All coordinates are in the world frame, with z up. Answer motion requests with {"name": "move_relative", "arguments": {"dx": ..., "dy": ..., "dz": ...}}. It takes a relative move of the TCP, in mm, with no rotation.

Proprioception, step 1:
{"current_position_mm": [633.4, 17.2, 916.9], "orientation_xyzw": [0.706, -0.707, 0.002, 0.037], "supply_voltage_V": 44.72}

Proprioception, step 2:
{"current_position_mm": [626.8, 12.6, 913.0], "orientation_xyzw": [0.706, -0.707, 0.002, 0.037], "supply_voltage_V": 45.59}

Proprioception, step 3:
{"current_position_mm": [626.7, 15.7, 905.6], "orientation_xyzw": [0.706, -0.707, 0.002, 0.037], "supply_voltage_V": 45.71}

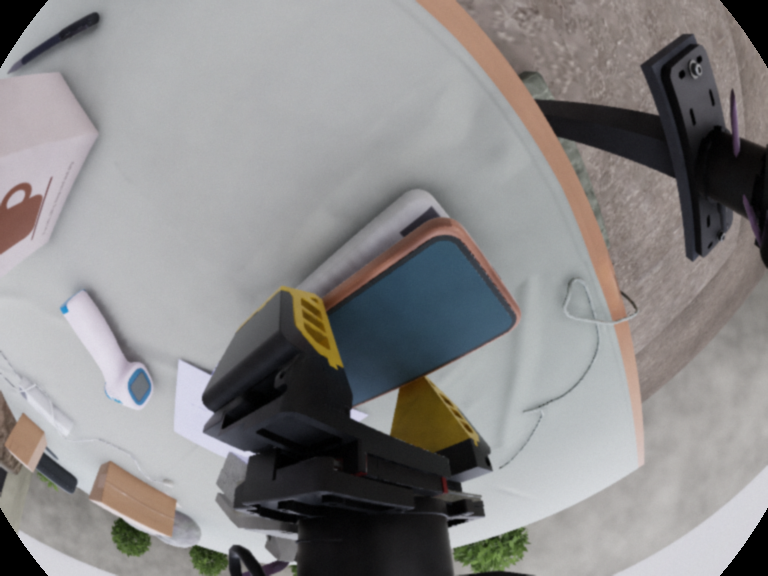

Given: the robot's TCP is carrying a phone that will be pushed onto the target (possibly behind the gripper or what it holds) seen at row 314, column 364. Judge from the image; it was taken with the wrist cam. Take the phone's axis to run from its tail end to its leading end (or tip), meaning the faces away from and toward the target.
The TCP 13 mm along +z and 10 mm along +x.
{"name": "move_relative", "arguments": {"dx": 10.0, "dy": 0.0, "dz": 13.0}}

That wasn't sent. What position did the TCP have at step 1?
[633.4, 17.2, 916.9]
